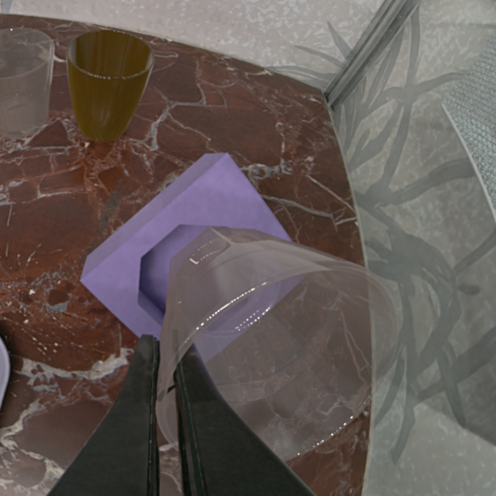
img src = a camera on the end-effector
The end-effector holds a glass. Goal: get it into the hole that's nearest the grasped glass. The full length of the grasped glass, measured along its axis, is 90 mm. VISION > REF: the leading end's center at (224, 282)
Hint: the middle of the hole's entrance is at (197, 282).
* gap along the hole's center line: 18.5 mm
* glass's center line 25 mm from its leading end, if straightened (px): (240, 301)
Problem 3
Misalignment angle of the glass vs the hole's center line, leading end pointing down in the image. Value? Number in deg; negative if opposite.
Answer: -1
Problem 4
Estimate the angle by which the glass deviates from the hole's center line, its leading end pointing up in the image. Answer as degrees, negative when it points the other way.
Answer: 1
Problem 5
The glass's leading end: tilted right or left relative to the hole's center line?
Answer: right
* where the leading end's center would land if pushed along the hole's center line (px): (214, 270)
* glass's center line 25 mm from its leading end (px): (237, 301)
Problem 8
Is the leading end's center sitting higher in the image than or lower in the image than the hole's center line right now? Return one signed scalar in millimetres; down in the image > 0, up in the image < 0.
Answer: -6.9
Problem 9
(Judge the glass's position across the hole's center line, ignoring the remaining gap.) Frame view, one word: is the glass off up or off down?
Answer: up
